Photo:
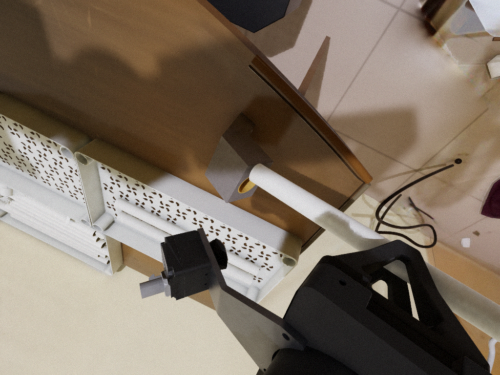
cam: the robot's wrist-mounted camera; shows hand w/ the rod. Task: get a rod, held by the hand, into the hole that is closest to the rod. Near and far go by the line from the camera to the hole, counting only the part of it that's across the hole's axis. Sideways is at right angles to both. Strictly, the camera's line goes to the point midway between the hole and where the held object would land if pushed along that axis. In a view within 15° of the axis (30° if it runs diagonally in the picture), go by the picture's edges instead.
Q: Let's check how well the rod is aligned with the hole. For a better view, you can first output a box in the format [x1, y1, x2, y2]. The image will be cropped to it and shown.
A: [210, 110, 330, 230]
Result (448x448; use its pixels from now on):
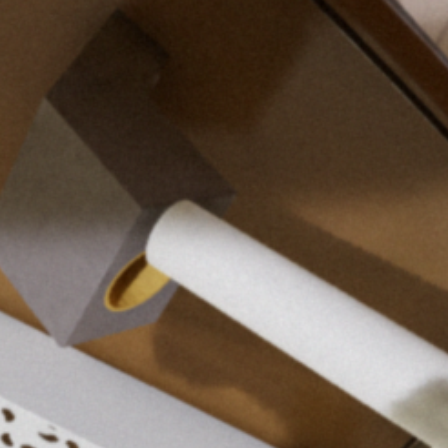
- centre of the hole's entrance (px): (144, 277)
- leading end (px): (170, 233)
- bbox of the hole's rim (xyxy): [108, 245, 179, 308]
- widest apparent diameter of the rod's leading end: 75 px
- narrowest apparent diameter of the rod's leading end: 34 px
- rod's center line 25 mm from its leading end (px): (257, 287)
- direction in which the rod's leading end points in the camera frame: [-0.74, -0.49, 0.45]
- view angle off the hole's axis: 65.3°
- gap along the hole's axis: 3.8 mm
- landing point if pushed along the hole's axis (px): (161, 222)
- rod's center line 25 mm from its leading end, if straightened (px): (238, 311)
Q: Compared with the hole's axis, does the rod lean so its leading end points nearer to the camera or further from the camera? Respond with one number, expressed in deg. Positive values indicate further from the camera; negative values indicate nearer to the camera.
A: 3.2
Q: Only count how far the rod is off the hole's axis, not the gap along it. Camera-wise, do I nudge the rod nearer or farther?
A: farther
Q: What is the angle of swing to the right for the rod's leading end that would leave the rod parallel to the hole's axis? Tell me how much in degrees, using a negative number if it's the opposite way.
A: 14.9
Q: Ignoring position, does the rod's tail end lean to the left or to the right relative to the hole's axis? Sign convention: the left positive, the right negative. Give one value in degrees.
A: -14.9
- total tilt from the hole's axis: 15.2°
